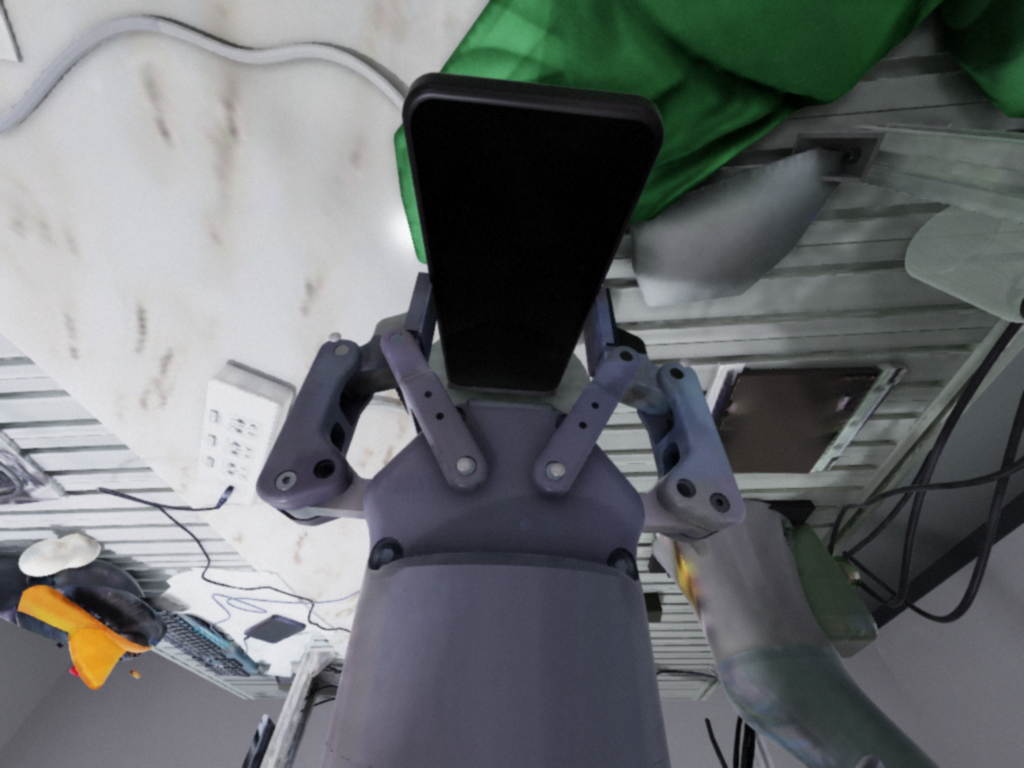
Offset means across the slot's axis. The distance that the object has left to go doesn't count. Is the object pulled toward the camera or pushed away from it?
pulled
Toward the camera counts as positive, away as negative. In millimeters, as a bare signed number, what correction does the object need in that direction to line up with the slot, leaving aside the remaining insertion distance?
-4.6
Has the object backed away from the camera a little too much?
No
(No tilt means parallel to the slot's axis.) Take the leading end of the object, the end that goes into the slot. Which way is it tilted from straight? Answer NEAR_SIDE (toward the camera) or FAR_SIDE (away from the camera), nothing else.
FAR_SIDE
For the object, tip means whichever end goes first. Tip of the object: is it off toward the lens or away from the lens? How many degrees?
Away from the lens, 10°
